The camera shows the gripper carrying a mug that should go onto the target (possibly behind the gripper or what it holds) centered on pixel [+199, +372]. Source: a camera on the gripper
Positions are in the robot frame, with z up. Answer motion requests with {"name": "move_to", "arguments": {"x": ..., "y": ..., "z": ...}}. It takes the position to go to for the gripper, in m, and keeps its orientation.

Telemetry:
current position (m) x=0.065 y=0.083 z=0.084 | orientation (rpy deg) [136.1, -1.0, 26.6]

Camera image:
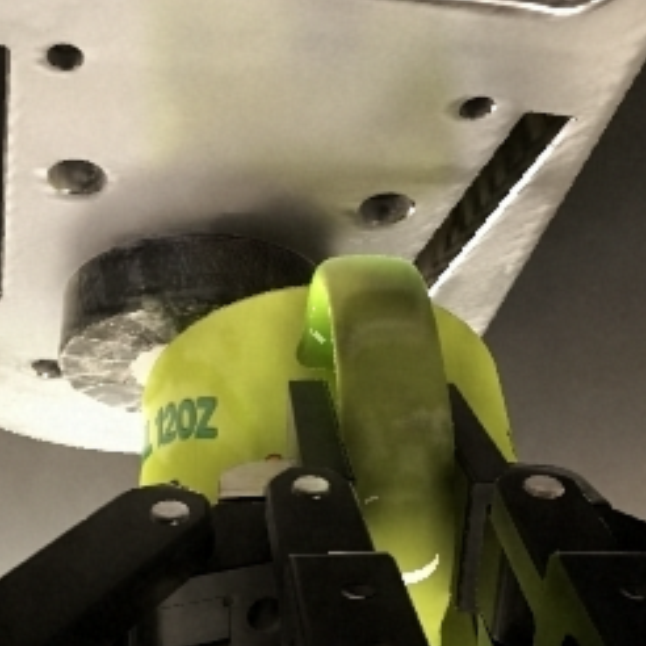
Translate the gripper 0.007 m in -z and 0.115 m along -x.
{"name": "move_to", "arguments": {"x": -0.050, "y": 0.083, "z": 0.077}}
